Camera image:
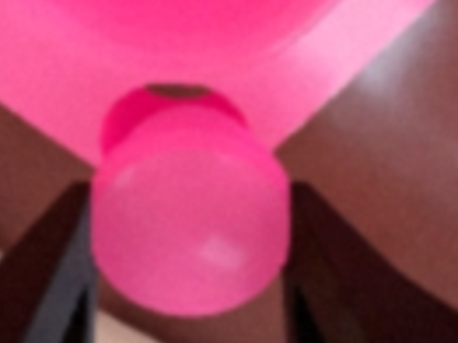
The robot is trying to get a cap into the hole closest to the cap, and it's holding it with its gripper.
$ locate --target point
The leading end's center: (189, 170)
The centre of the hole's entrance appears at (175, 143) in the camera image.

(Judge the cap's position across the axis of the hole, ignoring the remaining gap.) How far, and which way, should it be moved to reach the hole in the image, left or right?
2.4 mm left

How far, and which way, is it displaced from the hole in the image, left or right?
2.4 mm right

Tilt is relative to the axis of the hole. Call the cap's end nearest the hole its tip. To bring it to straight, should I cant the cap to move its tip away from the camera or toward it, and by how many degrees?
Tip toward the camera, 10°

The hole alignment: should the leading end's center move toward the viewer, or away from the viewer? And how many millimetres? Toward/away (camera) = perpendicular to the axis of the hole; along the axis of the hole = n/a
2.8 mm toward

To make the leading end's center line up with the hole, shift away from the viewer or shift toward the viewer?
toward
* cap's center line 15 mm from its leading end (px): (190, 218)
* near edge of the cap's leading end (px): (192, 105)
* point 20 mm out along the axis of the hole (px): (171, 227)
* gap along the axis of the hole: 3.3 mm
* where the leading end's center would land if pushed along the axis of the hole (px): (190, 157)
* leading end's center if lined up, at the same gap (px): (174, 155)
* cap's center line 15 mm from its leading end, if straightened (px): (188, 233)
